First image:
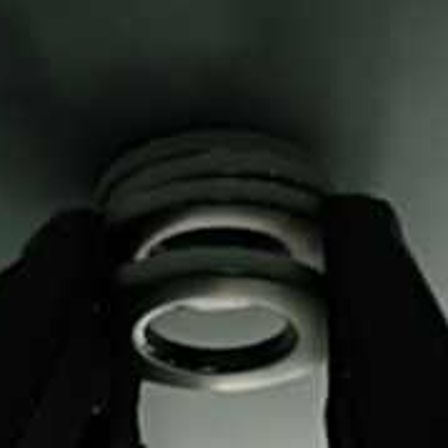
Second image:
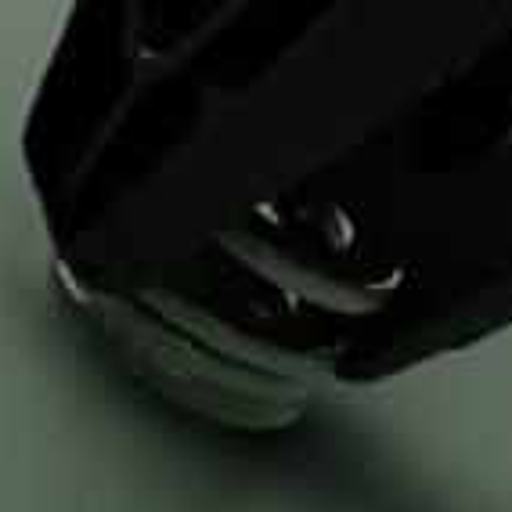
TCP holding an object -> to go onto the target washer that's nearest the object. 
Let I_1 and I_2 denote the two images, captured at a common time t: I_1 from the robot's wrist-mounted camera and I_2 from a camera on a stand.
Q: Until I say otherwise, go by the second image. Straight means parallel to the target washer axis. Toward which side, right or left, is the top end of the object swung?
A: right

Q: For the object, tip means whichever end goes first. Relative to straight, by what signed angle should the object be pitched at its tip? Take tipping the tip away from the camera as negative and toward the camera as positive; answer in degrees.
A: +3°

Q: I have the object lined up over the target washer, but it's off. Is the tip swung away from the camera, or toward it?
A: Away from the camera.

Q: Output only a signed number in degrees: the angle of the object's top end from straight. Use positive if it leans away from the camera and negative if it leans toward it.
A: -3
